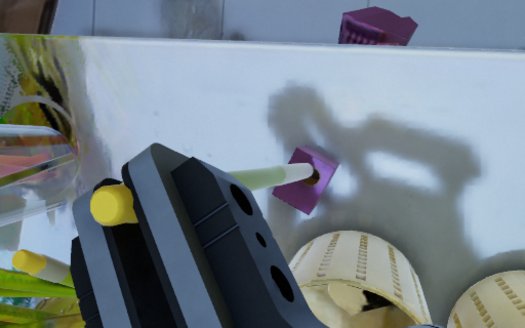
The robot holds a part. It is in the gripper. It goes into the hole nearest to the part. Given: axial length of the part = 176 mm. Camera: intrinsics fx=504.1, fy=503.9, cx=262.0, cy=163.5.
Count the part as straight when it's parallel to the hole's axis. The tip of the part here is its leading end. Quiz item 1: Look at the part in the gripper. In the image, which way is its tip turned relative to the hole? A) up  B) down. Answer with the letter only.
B
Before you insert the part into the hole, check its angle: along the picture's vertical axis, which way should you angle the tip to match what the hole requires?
Up
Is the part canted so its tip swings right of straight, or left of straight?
Right
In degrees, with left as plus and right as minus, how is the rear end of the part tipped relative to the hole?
+3°
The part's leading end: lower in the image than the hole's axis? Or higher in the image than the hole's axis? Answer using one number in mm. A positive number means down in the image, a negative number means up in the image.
-4
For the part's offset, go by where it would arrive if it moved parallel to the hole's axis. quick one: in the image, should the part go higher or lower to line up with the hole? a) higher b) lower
b
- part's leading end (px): (306, 170)
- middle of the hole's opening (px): (310, 176)
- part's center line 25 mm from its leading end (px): (296, 172)
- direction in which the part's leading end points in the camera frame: [0.27, -0.02, 0.96]
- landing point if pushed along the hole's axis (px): (308, 168)
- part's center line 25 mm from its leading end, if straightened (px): (299, 174)
